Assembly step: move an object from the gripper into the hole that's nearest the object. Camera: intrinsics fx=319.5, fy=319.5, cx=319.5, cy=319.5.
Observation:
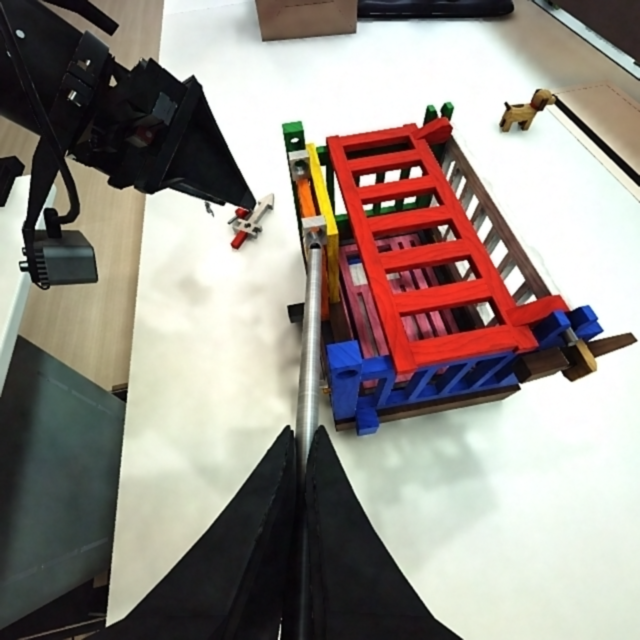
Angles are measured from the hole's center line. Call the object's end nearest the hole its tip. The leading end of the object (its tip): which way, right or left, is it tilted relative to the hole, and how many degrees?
Right, 8°
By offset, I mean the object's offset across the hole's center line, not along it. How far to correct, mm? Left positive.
-1 mm
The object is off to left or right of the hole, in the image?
Left
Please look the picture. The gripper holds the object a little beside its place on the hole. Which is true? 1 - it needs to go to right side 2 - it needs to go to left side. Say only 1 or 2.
1
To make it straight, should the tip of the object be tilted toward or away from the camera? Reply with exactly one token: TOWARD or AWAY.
TOWARD
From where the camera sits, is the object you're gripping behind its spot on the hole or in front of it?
Behind
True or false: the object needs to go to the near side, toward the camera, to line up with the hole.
True
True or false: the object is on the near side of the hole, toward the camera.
False
